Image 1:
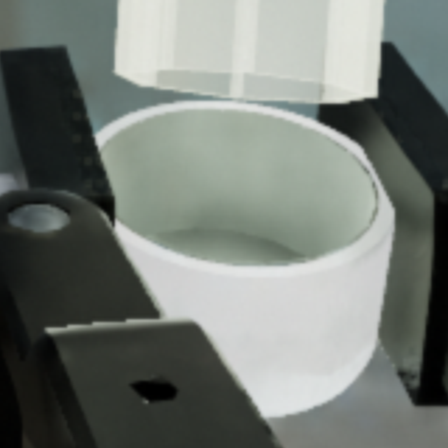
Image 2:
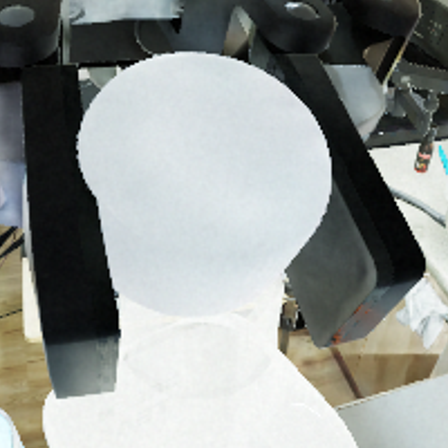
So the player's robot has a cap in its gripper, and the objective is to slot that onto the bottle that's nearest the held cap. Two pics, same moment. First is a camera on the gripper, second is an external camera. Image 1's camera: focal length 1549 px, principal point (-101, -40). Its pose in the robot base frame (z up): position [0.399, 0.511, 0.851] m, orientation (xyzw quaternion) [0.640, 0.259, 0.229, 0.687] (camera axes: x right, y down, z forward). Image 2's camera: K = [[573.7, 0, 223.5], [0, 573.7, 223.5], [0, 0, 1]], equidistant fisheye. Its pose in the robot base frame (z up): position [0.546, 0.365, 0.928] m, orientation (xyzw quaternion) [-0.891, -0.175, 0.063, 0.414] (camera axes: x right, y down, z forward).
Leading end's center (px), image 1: (233, 180)
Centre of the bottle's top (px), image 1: (242, 84)
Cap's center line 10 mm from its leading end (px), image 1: (225, 265)
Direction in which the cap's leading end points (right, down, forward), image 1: [-0.01, -0.90, -0.43]
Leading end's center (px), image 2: (186, 213)
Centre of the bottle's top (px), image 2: (198, 272)
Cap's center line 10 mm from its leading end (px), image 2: (200, 174)
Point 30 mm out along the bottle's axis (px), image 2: (199, 85)
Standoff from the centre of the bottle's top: 9 mm
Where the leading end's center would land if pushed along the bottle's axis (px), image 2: (187, 261)
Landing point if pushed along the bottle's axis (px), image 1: (240, 87)

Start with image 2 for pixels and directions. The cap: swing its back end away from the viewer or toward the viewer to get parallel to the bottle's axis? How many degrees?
Away, 21°

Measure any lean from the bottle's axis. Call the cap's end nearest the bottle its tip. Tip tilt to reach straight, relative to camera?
21° toward the camera.

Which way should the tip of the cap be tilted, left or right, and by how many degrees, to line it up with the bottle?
Right, 10 degrees

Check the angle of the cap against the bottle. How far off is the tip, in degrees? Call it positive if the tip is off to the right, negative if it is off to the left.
-10°

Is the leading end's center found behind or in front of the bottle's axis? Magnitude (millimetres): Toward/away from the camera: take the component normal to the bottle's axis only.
Behind, 2 mm

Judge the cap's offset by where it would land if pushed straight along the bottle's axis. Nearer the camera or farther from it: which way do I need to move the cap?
Nearer the camera.

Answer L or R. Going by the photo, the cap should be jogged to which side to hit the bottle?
R

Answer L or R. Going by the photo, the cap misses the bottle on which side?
L

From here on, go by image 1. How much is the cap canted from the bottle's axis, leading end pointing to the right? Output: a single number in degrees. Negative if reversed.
1
